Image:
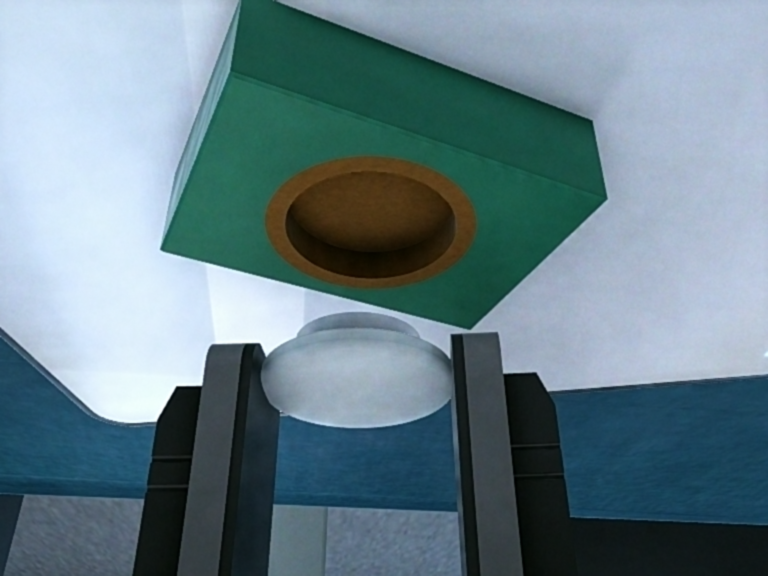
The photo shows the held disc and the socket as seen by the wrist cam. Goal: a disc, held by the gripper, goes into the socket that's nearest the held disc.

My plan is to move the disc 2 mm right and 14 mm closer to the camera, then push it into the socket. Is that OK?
Not yet. That move goes the wrong way. Swing the disc's rear end 3.4° closer to the camera, pivoting on its leading end. Move the disc 2 mm right and 14 mm farther from the camera. Then push it straight in.
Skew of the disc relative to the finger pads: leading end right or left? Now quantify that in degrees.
0.1° left
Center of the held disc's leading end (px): (358, 342)
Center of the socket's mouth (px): (370, 229)
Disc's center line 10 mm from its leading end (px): (357, 402)
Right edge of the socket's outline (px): (455, 231)
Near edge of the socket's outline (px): (372, 171)
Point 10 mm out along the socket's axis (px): (370, 272)
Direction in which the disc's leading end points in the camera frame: [-0.01, -0.86, 0.52]
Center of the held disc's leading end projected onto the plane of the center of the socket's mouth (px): (362, 179)
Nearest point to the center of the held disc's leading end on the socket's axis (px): (368, 385)
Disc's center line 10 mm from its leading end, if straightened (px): (356, 400)
